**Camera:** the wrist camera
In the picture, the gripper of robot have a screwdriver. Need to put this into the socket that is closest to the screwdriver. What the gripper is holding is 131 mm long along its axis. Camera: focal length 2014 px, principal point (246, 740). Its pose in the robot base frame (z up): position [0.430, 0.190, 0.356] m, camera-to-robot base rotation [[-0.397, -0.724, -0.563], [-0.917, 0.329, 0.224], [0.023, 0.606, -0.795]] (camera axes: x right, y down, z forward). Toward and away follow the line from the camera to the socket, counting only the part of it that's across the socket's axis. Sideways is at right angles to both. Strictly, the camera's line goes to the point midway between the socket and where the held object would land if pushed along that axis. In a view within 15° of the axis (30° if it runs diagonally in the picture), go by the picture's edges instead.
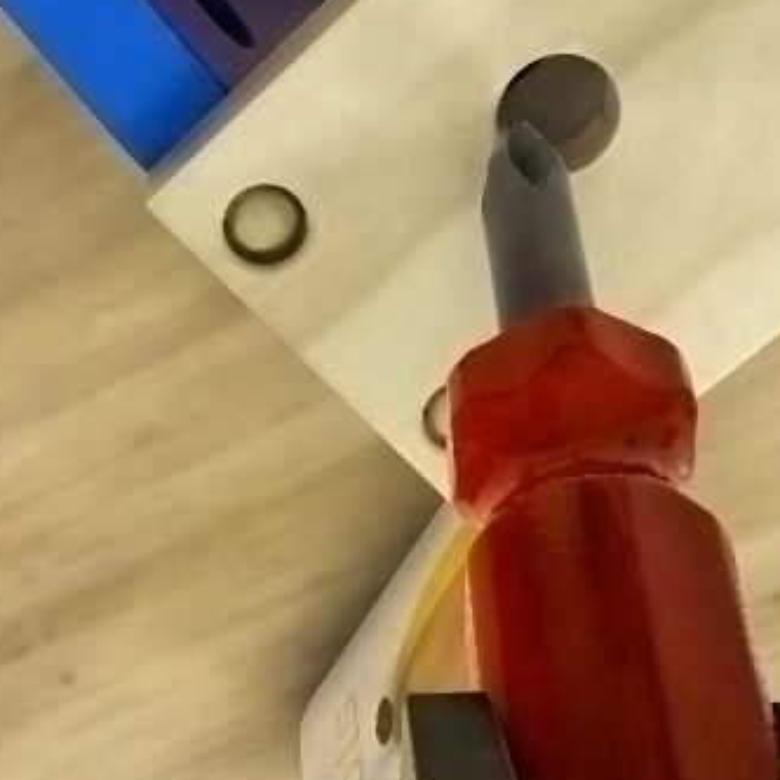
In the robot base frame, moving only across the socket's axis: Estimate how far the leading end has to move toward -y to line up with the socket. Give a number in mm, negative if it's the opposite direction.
6
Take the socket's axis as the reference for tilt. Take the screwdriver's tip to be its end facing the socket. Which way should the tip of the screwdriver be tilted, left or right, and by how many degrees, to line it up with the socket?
Left, 5 degrees
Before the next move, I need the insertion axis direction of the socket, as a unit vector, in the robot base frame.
[0.00, 0.00, -1.00]
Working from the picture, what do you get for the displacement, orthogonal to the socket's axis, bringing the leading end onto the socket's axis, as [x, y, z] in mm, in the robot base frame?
[-2.6, -5.5, 0.0]
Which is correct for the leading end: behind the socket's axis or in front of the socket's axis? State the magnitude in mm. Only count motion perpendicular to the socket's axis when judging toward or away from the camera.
in front, 3 mm
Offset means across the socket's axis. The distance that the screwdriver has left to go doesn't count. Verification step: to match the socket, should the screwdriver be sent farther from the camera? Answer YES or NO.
YES
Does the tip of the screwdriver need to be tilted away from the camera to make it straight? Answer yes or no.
yes
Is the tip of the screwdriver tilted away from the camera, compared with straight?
No
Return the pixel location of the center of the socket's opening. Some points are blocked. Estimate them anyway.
(558, 116)
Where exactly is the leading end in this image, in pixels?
(514, 134)
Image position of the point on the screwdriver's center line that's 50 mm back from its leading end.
(560, 392)
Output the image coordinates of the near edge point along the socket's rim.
(537, 60)
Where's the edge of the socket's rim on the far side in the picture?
(578, 170)
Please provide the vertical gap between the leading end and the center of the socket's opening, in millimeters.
6 mm
